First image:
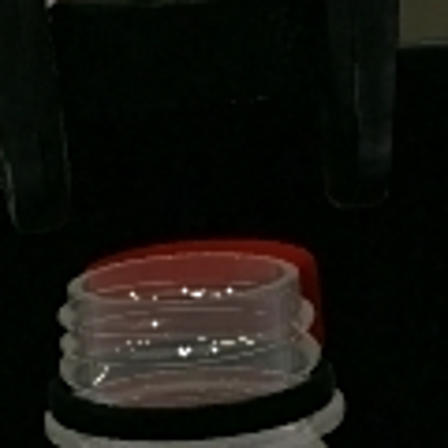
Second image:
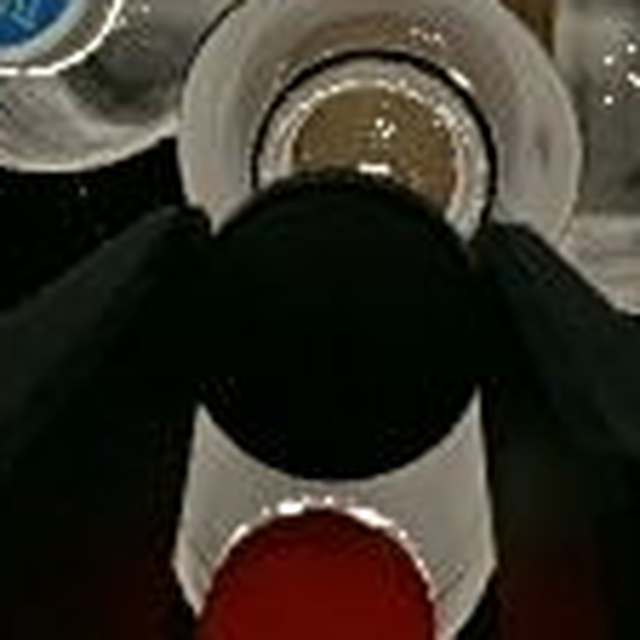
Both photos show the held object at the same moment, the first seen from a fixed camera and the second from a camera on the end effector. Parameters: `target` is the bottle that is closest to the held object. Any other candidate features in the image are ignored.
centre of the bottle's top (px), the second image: (371, 179)
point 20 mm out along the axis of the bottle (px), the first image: (167, 94)
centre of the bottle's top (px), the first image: (182, 276)
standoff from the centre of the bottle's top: 18 mm
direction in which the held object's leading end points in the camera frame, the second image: [0.07, -0.09, 0.99]
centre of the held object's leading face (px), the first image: (188, 92)
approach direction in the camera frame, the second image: [0.07, -0.06, 1.00]
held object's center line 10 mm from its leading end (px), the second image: (334, 332)

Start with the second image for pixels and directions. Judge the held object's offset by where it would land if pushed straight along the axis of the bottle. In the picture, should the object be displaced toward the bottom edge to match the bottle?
No

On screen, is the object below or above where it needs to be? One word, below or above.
below
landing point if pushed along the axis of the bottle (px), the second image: (342, 282)
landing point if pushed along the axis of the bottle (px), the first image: (201, 251)

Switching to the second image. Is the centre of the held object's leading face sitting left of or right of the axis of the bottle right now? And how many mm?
left, 3 mm
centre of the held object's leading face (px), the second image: (337, 311)
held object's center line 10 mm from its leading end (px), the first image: (180, 3)
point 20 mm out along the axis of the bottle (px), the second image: (369, 196)

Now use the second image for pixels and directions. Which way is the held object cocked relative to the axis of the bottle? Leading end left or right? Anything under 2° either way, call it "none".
none

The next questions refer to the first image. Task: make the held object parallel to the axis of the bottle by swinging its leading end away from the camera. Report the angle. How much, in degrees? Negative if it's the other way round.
1
